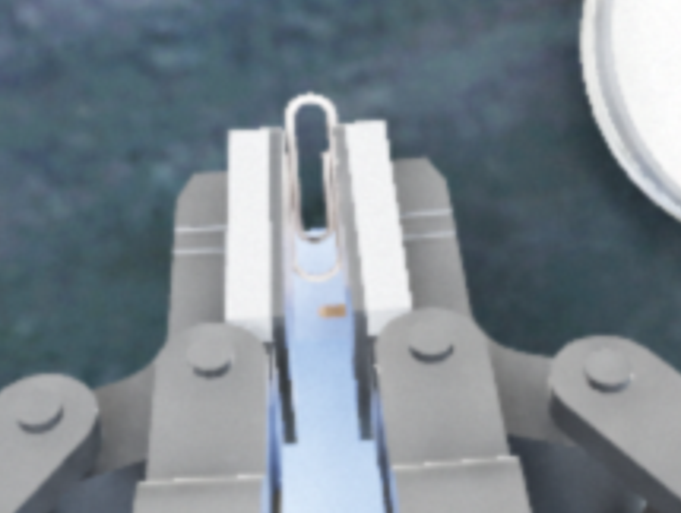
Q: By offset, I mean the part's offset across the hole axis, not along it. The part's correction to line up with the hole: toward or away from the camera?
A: Away
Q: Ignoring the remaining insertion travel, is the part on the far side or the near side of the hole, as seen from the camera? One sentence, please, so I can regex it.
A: It is on the near side.
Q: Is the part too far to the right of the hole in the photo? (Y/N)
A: N
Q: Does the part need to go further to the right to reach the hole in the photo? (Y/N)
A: Y
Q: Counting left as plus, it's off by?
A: 4.8 mm
